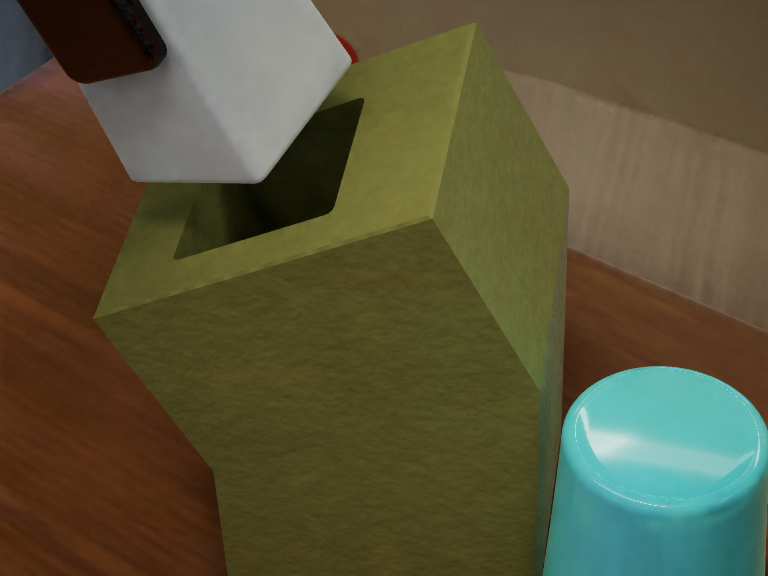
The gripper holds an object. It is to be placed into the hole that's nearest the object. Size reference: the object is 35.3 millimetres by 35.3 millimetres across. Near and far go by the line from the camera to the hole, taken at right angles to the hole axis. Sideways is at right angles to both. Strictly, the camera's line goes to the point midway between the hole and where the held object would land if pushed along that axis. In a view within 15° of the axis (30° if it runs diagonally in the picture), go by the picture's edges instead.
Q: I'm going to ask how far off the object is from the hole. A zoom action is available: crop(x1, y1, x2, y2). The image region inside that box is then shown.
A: crop(100, 0, 520, 420)
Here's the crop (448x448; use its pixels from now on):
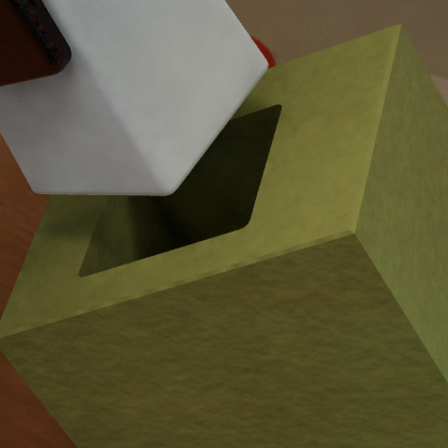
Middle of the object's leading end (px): [152, 131]
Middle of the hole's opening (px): [181, 189]
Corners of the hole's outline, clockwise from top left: [121, 156], [283, 102], [248, 226], [76, 279]
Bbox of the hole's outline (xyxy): [76, 102, 283, 279]
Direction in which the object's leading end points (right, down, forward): [0.43, 0.71, 0.56]
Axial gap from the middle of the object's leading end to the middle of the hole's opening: 12.9 mm
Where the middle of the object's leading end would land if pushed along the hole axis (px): [188, 183]
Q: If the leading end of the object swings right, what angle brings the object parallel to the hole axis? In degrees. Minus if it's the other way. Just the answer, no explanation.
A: 1.7
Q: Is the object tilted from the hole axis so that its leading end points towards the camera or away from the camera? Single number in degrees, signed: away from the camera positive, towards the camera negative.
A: 1.2
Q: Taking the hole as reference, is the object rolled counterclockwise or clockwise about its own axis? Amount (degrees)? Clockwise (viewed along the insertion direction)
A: 21.7° clockwise
